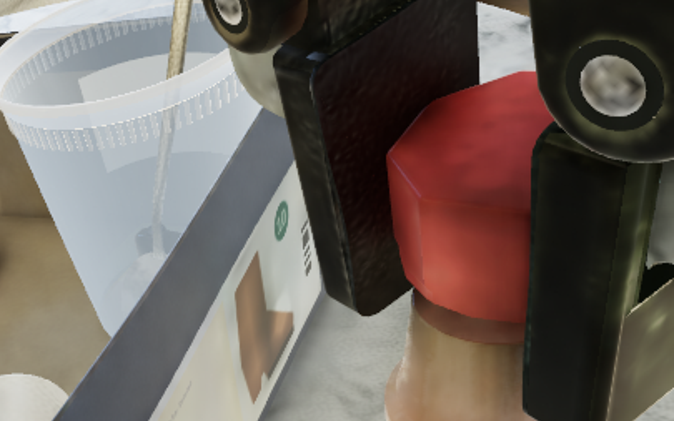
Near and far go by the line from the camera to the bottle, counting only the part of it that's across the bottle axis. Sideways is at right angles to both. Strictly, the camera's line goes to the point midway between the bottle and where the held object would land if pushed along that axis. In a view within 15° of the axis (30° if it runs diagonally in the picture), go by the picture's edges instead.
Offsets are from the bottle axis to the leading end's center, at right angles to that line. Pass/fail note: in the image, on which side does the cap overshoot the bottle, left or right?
Right
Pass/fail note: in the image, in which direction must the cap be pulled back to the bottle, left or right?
Left
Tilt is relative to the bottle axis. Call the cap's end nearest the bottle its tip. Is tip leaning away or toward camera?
away
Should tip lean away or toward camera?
toward
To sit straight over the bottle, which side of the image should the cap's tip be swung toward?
Left
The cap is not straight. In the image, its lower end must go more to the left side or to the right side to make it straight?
left
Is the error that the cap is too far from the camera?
No
